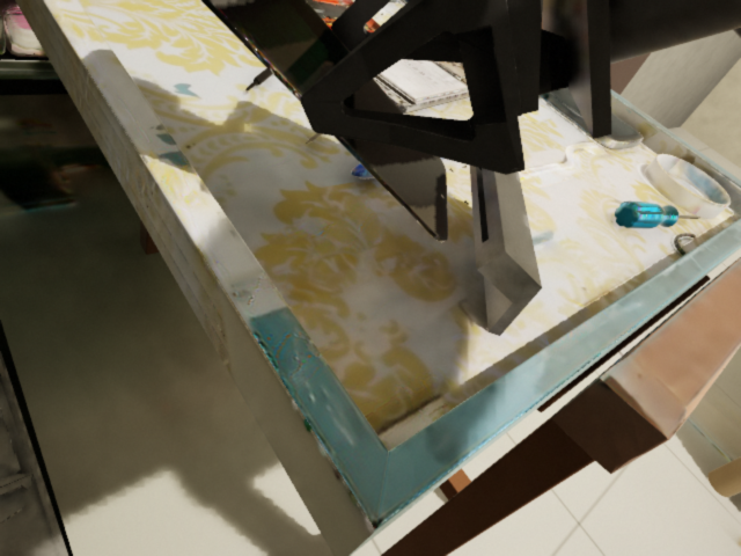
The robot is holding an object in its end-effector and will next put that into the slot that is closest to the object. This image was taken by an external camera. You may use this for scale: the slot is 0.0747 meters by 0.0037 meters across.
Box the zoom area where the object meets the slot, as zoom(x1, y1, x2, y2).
zoom(160, 0, 560, 400)
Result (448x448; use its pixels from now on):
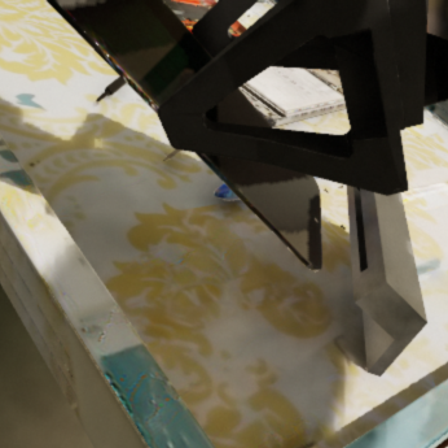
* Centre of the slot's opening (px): (359, 221)
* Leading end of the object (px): (320, 227)
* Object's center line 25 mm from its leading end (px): (286, 190)
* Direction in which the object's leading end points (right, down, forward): [0.66, 0.58, 0.47]

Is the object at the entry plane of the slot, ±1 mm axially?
No
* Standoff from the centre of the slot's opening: 16.8 mm
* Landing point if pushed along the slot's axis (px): (343, 250)

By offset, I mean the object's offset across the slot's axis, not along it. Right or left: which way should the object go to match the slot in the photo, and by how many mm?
Right, 14.7 mm

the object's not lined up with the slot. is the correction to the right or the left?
to the right

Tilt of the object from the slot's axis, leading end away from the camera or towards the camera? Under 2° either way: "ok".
Away

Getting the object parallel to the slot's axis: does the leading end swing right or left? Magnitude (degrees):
3.0° right

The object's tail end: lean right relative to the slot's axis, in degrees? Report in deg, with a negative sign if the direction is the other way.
3.0

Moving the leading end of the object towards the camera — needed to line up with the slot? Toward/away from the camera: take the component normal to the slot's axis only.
No

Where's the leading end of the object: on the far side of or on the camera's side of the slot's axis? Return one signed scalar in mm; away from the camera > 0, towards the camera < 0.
-9.0
